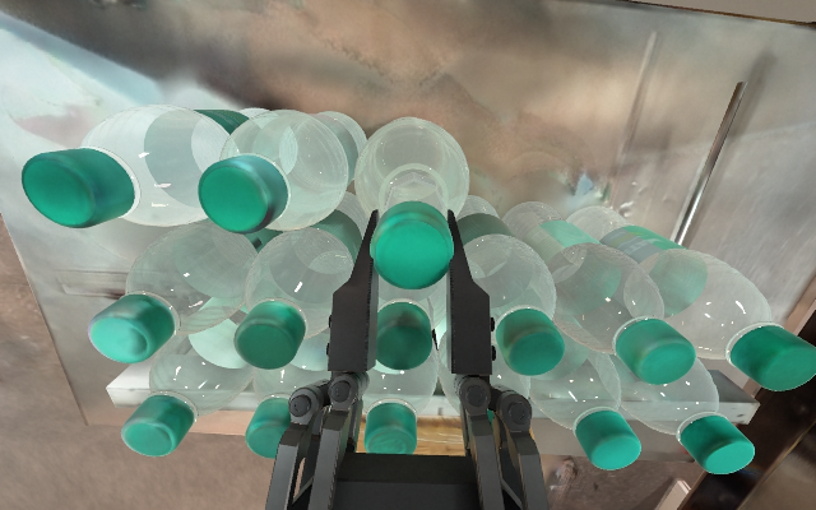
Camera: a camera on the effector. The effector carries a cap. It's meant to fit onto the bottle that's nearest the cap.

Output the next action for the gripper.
Swing the cap's tail end 3° to the right, pivoting on its leading end. Shift the cap 2.0 mm to the right and 10.0 mm toward the viewer. Then guide it straight on.
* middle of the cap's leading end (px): (412, 237)
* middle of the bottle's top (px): (414, 209)
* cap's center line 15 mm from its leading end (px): (411, 252)
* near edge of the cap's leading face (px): (409, 200)
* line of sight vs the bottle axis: 15°
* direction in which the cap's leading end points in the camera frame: [0.04, -0.39, 0.92]
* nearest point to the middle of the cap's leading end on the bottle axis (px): (415, 213)
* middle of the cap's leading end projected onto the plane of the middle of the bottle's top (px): (412, 232)
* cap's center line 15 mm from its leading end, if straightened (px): (414, 252)
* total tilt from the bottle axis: 3°
